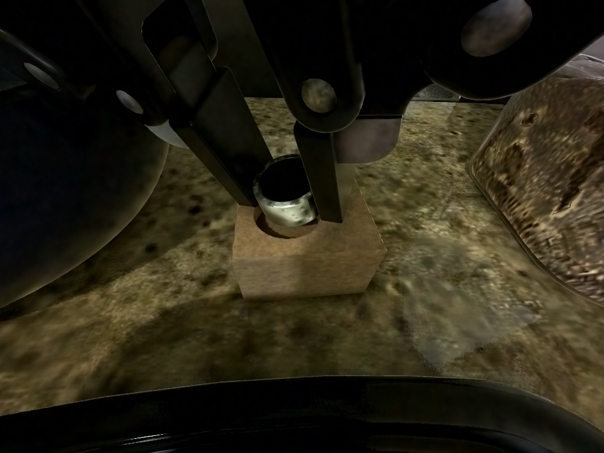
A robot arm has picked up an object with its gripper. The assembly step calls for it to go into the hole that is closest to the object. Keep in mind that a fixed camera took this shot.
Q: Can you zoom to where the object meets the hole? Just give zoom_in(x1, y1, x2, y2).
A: zoom_in(210, 120, 350, 260)
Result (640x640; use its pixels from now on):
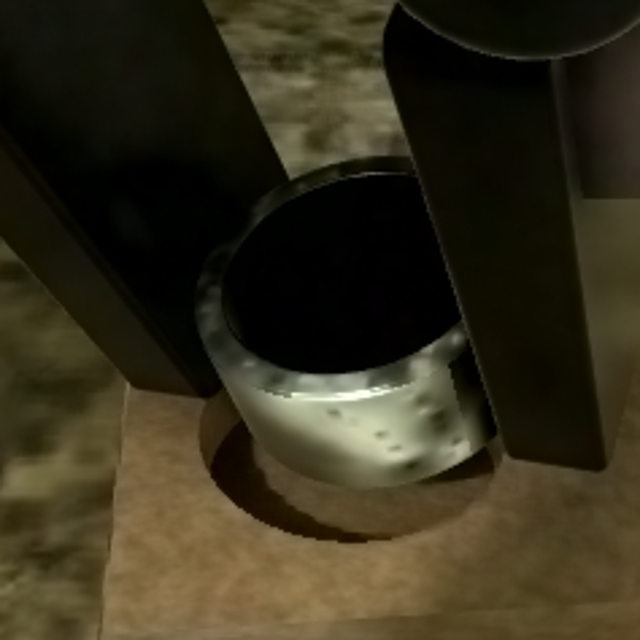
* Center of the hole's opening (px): (353, 423)
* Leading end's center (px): (386, 364)
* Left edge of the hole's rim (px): (199, 420)
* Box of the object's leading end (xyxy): [241, 255, 537, 490]
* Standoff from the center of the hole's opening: 4.6 mm
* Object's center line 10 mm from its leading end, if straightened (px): (390, 259)
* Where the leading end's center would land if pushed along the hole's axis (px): (385, 405)
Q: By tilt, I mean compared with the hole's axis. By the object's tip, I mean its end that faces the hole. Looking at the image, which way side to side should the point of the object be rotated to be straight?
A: Left
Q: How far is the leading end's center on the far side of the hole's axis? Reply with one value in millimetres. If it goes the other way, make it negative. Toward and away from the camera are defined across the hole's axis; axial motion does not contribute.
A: 2.2
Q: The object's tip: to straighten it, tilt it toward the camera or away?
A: Toward, by 8°.
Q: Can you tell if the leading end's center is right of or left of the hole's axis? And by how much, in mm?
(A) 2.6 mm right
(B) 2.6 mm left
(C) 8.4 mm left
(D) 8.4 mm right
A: A
